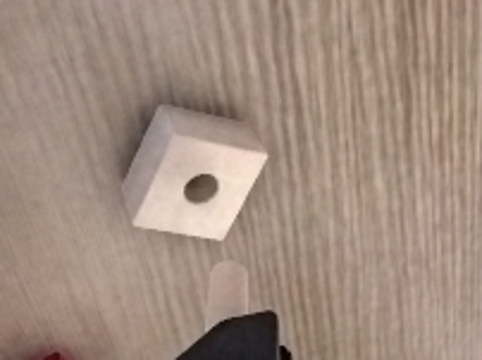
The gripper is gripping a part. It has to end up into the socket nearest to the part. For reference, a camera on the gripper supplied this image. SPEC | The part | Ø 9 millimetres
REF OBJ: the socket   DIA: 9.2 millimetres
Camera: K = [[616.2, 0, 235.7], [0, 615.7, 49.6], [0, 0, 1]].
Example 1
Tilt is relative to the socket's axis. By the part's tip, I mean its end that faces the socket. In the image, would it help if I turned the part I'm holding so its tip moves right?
No

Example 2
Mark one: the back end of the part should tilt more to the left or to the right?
right

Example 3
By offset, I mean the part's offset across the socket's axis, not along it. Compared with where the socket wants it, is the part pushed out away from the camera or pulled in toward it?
Pushed out

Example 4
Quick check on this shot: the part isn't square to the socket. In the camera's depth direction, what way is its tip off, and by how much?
Away from the camera, 12°

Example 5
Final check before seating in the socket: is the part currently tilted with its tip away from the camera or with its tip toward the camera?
It is tilted with its tip 12° away from the camera.
